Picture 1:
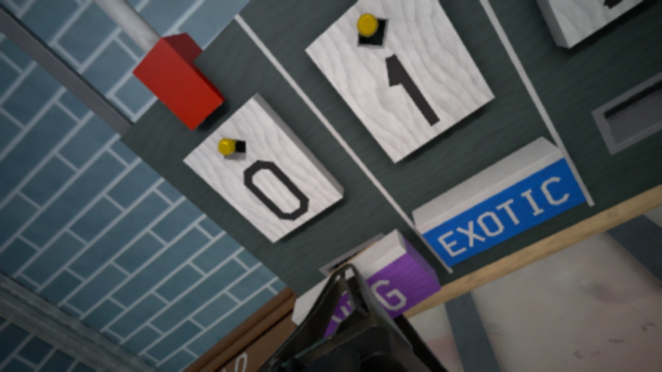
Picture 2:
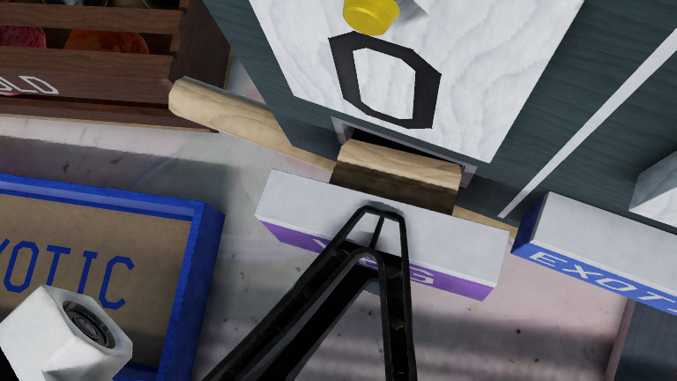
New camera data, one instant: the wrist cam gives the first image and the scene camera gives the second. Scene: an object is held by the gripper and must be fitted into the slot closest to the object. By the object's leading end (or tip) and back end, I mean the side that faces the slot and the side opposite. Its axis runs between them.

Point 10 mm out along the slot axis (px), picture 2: x=391, y=179
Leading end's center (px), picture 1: x=361, y=264
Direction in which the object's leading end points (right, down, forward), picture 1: [0.06, -0.38, 0.92]
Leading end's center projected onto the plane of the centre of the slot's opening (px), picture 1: x=361, y=261
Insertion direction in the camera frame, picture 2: [0.38, -0.91, 0.17]
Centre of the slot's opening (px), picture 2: x=401, y=153
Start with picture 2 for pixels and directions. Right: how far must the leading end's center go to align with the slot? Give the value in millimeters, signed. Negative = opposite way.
-1.4
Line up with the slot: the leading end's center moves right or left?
Left
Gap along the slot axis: 2.6 mm
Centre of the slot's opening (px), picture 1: x=362, y=265
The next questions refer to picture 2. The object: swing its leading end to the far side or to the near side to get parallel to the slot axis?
Near side
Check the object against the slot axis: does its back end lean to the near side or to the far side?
Near side
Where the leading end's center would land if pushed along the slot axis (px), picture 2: x=406, y=152
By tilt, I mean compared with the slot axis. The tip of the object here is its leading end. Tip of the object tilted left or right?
Left
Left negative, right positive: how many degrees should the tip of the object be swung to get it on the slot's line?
4°
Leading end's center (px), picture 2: x=403, y=159
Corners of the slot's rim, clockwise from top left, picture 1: x=326, y=269, x=380, y=239, x=398, y=260, x=345, y=288
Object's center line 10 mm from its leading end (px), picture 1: x=362, y=274
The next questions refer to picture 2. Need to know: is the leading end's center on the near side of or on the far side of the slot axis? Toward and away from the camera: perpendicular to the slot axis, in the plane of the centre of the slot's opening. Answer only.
Near side
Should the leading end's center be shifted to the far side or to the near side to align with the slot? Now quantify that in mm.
3.0 mm to the far side
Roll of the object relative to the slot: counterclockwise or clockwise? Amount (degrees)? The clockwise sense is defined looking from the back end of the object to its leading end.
3 degrees counterclockwise
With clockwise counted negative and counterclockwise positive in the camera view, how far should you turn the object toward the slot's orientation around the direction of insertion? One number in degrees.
-3°
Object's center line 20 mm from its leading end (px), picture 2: x=387, y=214
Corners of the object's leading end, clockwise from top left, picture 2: x=347, y=136, x=461, y=164, x=458, y=182, x=353, y=156
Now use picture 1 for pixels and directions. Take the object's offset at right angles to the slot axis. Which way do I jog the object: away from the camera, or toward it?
away
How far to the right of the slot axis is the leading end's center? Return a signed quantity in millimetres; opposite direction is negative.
-0.2
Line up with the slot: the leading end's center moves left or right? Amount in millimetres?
0.2 mm right
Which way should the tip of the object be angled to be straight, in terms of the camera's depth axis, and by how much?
Toward the camera, 7°
